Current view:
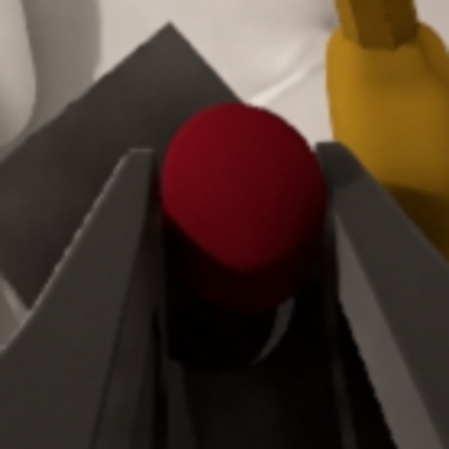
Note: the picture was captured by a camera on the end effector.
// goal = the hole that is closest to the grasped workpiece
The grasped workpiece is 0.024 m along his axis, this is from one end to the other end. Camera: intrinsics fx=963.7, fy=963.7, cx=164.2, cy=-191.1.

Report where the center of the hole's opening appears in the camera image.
[207, 274]
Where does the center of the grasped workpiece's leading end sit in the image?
[239, 224]
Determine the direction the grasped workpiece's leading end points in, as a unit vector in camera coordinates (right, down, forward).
[-0.03, 0.52, 0.85]
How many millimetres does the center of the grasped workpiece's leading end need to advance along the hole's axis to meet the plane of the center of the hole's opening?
Hard to tell from nearly end-on: roughly 0 to 7 mm. A look from the side would settle it.
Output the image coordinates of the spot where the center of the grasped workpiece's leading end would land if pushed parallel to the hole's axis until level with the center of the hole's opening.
[236, 230]
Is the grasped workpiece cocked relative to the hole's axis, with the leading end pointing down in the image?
No
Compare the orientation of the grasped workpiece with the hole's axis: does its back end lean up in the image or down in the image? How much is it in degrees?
Down, 2°
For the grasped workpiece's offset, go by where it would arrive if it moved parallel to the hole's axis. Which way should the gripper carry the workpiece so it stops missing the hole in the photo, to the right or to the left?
It should carry it to the left.
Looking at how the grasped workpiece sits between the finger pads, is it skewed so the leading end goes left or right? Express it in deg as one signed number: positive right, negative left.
-5
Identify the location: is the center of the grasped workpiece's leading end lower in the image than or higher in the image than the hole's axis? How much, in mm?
Higher, 5 mm
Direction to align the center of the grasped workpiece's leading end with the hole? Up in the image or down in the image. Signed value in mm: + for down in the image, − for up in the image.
5
